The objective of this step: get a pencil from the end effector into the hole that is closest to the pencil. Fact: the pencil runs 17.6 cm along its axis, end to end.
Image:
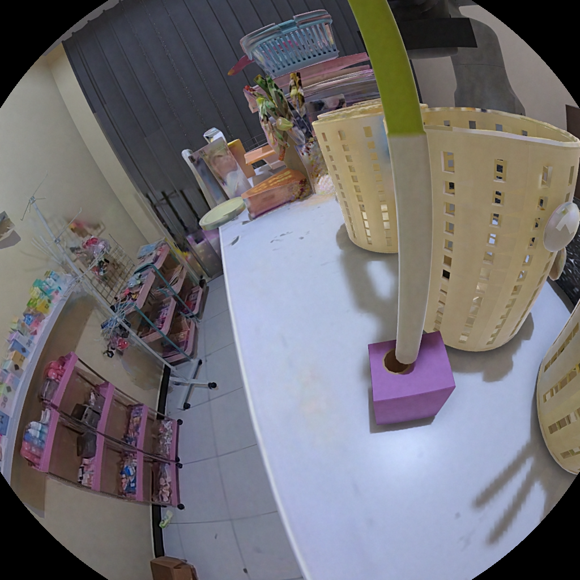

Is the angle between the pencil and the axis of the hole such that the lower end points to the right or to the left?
Left
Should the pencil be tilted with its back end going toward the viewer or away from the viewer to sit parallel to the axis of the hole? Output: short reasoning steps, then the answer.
If it were straight, the pencil would be seen about 28° from end-on
It's seen about 37° from end-on
Its back end leans 37 - 28 = 9° away from the viewer, so its lower end points toward the viewer
Final answer: Toward
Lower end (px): (406, 357)
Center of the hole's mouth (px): (396, 360)
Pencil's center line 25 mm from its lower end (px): (413, 297)
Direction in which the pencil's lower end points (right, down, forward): [0.26, 0.79, 0.55]
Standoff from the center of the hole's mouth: 4.6 mm
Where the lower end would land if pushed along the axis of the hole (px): (405, 363)
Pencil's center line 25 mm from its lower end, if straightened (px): (409, 309)
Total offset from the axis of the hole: 3.2 mm
